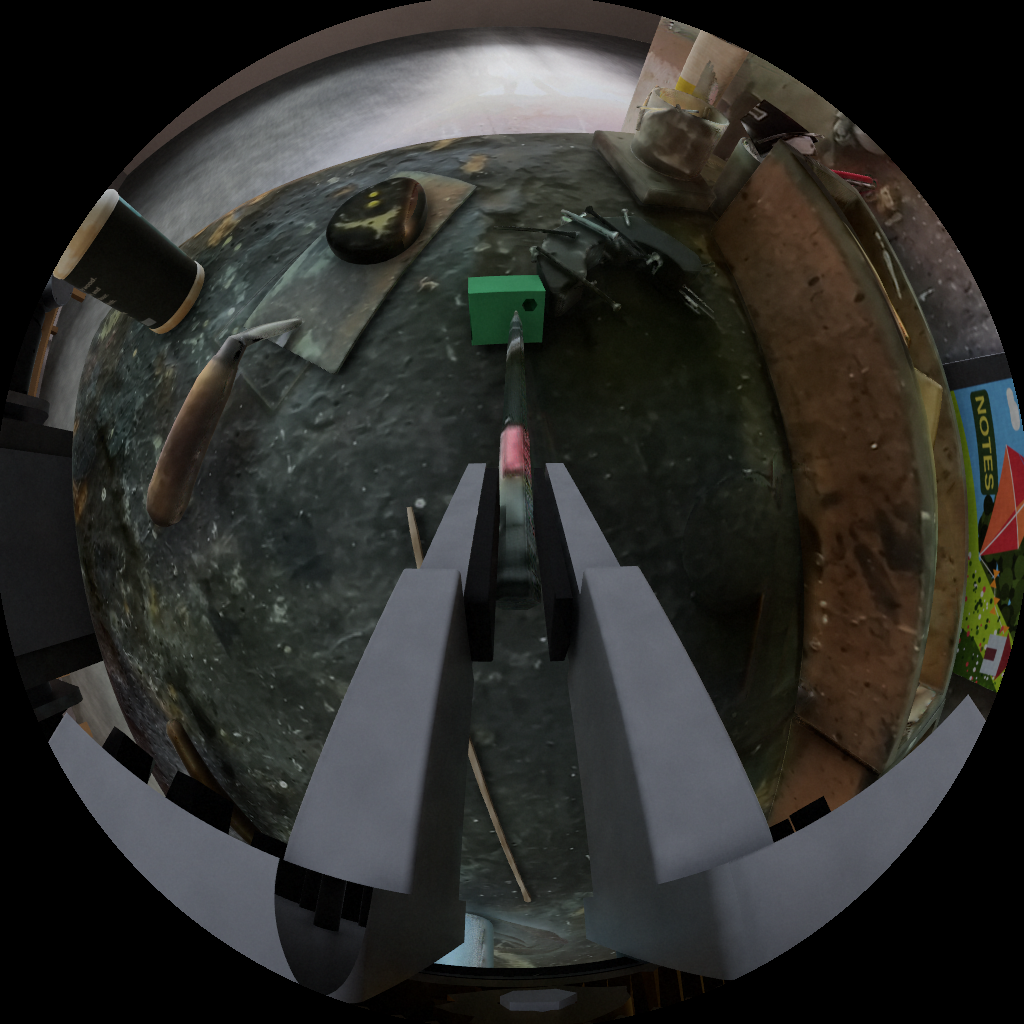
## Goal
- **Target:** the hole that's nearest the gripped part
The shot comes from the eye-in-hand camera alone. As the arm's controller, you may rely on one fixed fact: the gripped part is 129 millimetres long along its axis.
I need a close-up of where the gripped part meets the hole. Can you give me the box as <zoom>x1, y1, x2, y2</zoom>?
<zoom>470, 270, 570, 370</zoom>
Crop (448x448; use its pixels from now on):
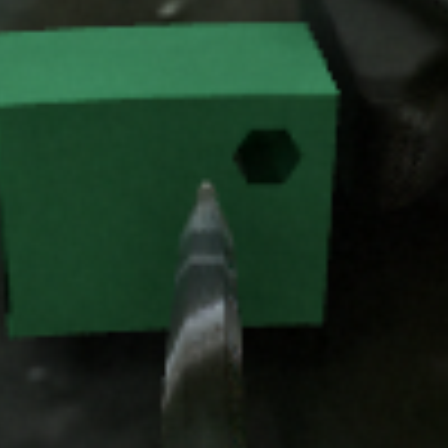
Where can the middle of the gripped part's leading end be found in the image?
[206, 186]
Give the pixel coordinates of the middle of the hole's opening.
[267, 157]
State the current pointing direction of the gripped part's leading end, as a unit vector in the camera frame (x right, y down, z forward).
[0.01, -0.85, 0.53]
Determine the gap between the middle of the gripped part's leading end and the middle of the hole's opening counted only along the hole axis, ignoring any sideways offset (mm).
16.2 mm
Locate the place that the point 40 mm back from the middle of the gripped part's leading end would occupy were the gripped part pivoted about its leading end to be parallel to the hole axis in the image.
[257, 390]
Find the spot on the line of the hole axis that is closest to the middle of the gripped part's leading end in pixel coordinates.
[288, 219]
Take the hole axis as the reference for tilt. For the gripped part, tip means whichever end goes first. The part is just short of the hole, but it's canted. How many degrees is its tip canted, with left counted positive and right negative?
-6°
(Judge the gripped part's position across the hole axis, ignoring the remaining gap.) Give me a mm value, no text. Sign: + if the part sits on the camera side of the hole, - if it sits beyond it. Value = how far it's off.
6.2
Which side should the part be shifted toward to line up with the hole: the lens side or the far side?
the far side
